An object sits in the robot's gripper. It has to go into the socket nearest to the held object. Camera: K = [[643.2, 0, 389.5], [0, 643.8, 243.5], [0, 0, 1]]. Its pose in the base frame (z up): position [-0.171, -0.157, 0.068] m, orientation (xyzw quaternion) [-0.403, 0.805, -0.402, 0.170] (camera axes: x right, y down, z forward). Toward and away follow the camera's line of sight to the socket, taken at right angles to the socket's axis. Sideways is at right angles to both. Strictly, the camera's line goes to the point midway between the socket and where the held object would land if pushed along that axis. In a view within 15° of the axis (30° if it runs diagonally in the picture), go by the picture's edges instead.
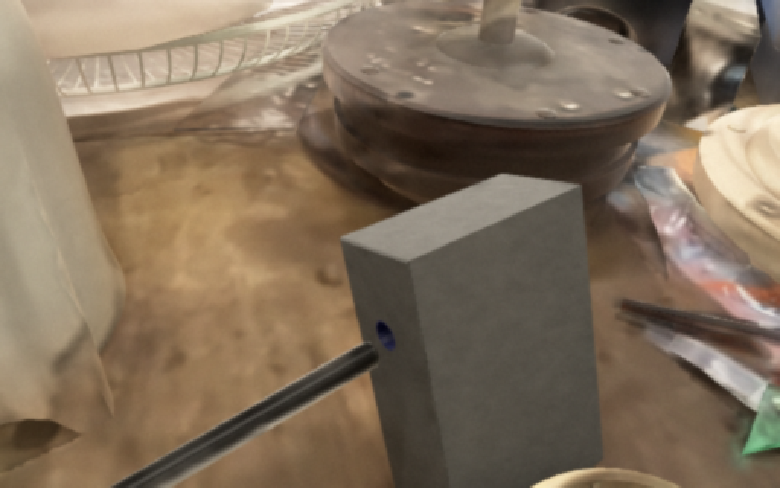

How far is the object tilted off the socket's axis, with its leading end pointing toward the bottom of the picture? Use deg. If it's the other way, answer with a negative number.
-3
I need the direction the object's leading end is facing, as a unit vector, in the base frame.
[-0.10, -0.98, 0.18]
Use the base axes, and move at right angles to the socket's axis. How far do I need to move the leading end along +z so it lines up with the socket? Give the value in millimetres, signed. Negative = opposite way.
-4.3
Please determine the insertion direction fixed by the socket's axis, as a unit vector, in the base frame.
[-0.03, -1.00, 0.00]
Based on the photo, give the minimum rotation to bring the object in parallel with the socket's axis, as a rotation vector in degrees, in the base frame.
[10, 0, 4]
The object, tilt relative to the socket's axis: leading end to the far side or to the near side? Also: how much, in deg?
near side, 11°
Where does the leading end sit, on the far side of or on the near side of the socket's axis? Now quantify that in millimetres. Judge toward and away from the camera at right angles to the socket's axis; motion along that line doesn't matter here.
near side, 6.9 mm
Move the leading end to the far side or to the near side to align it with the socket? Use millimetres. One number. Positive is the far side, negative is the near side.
6.9
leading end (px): [374, 351]
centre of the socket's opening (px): [385, 335]
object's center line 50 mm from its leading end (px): [176, 466]
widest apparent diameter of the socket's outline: 30 px
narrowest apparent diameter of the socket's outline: 13 px
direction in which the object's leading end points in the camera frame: [0.84, -0.44, 0.33]
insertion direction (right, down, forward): [0.81, -0.34, 0.49]
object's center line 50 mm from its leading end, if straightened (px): [171, 455]
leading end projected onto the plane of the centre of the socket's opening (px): [400, 338]
